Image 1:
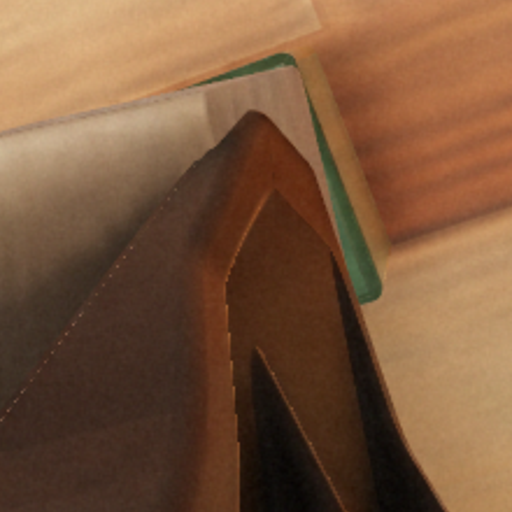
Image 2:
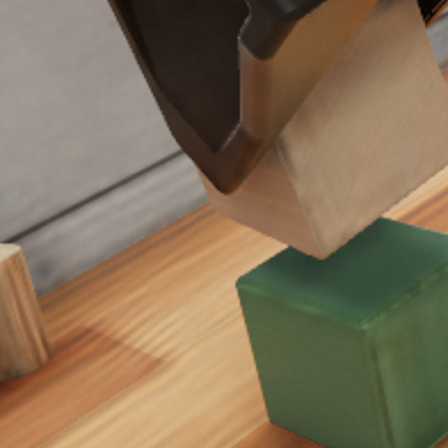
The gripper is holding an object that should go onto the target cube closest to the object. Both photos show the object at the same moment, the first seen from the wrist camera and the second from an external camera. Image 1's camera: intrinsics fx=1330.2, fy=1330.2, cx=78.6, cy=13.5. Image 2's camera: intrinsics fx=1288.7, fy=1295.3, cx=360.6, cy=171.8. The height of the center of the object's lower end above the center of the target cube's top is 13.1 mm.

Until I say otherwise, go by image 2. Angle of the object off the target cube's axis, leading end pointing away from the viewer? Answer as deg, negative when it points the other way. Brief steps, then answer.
Leading end at (339, 184)
10 mm back along its center line: (319, 130)
If it were straight, that would be at (327, 126)
The difference has a component of 2.0 px toward the viewer
At about 2.47 px/mm, that's 2.0 / 2.47 = 0.8 mm
Its tail end leans asin(0.8 / 10) = 5° that way, so its leading end points away from the viewer
Final answer: 5

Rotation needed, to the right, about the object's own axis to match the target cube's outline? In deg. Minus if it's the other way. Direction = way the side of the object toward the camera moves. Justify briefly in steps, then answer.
Across its leading end, its midline runs from (266, 237) to (407, 135)
Matched to the target cube, that would run from (275, 240) to (398, 133)
So it's rolled about 8° to the left
Final answer: 8

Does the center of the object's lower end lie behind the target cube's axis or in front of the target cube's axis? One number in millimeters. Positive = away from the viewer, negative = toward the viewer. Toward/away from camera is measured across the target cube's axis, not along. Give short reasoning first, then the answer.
Image 2: leading end at (339, 184), target cube at (355, 259)
Image 1: leading end at (196, 231), target cube at (218, 214)
Let g be the gap along the axis, d the offset away from image 2's camera, and s the offset to the right in image 2
s ≈ -0.3 mm
In image 2 it looks 11.7 mm out along the axis: 0.88 g + 0.47 d = 11.7
In image 1 it looks 2.9 mm out along the axis: 0.23 g - 0.9 d - 0.38 s = 2.9
Solving: g = 13.2 mm, d = 0.3 mm
Final answer: 0.3

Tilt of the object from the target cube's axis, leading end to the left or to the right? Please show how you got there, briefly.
Leading end at (339, 184)
10 mm back along its center line: (319, 130)
If it were straight, that would be at (327, 126)
The difference has a component of 9.5 px to the left
At about 6.58 px/mm, that's 9.5 / 6.58 = 1.4 mm
Its tail end leans asin(1.4 / 10) = 8° that way, so its leading end points to the right
Final answer: right

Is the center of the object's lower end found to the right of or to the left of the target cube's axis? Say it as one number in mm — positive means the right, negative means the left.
-0.3
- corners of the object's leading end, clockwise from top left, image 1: (41, 120), (299, 63), (368, 353), (101, 386)
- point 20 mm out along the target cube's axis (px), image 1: (186, 247)
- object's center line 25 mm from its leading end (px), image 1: (100, 286)
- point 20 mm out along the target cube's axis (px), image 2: (333, 145)
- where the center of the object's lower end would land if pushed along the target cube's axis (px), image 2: (353, 258)
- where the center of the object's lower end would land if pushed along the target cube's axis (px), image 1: (217, 211)
